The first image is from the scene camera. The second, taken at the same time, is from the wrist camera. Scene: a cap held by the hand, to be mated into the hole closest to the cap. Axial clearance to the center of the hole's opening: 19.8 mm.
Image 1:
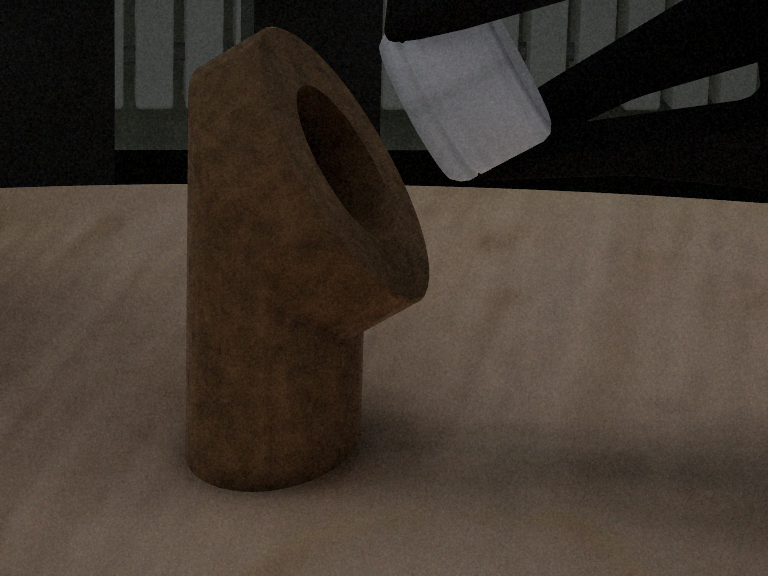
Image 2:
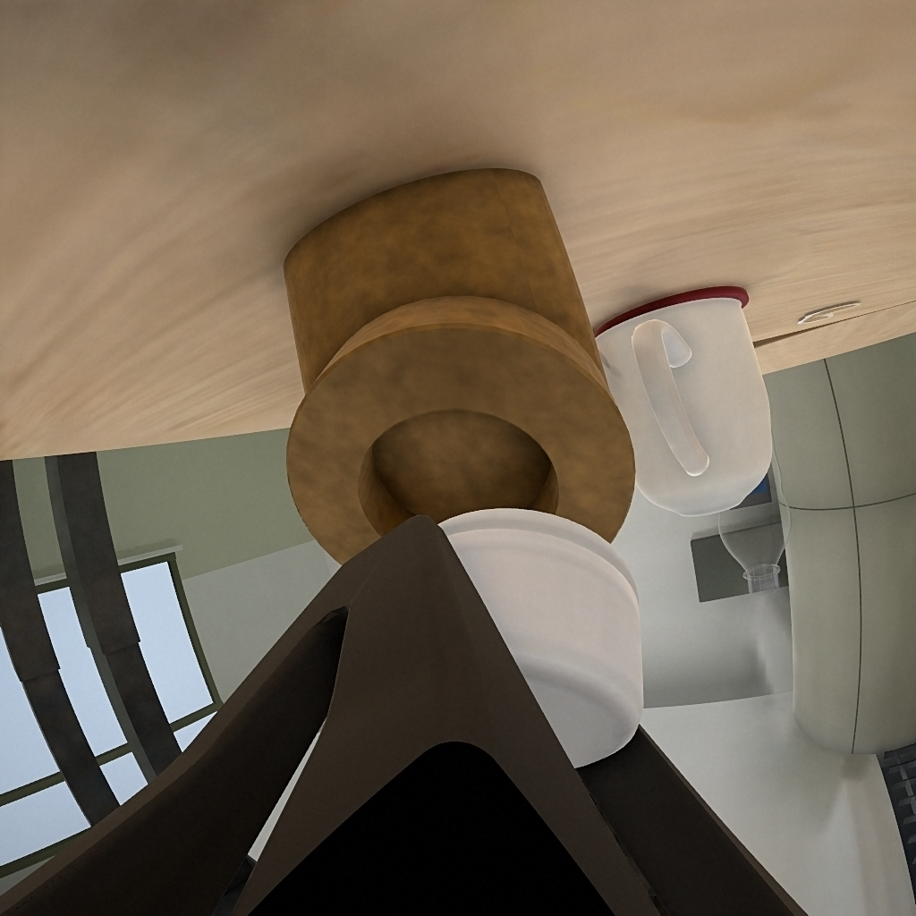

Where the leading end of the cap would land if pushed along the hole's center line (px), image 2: [515, 498]
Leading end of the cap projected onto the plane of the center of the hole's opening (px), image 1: [329, 161]
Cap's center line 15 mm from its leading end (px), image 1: [484, 75]
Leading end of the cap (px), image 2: [518, 588]
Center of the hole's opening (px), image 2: [457, 499]

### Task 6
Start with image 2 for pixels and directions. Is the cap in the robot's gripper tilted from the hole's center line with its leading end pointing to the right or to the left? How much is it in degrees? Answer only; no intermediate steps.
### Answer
Right, 8.5°

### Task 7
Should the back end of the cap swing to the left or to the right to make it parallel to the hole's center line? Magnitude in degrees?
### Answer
Right, 8.5°
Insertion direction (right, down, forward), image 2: [0.06, -0.56, 0.83]
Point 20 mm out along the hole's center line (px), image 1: [432, 113]

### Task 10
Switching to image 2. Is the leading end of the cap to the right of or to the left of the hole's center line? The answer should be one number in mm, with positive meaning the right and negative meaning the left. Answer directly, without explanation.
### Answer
9.8

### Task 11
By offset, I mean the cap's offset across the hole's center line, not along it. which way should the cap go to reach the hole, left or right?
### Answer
left
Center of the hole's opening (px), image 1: [346, 162]
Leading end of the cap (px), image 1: [415, 112]

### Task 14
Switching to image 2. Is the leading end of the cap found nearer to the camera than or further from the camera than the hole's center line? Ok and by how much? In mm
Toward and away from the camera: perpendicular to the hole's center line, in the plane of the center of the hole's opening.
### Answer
Nearer, 0.4 mm

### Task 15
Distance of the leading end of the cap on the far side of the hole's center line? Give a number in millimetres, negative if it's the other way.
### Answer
-0.4
